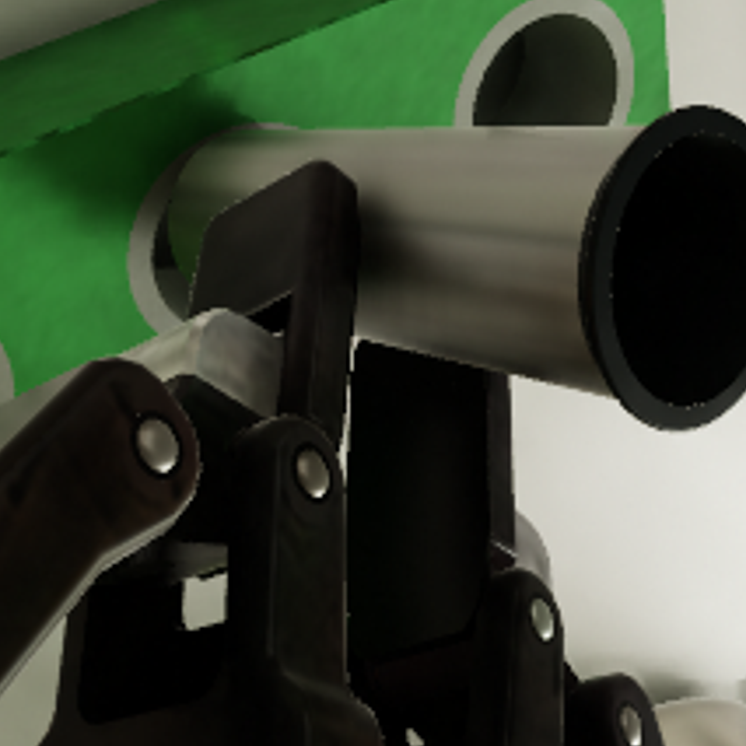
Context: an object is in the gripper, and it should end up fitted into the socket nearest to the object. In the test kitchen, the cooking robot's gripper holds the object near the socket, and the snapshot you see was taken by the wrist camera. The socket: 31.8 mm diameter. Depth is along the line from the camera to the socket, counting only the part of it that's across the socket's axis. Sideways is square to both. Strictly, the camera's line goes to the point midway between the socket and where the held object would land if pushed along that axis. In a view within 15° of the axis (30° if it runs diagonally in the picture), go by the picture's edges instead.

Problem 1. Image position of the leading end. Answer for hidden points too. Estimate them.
(243, 219)

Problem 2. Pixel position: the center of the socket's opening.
(247, 243)

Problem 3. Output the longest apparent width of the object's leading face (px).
178 px

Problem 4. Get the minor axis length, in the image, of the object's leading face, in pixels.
148 px

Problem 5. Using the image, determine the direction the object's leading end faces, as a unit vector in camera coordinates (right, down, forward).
[-0.64, -0.08, 0.76]

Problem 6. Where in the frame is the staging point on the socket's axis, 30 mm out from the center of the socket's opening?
(342, 324)

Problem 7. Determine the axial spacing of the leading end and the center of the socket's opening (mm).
5 mm

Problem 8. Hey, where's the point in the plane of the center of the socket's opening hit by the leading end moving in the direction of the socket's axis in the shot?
(229, 207)

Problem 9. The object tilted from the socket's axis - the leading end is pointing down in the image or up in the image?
down

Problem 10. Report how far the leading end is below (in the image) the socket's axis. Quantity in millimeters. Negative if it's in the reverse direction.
-2

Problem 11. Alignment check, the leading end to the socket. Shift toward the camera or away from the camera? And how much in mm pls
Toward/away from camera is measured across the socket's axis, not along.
away, 7 mm

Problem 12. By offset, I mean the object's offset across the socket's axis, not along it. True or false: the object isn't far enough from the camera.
True

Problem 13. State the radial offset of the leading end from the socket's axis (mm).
7 mm
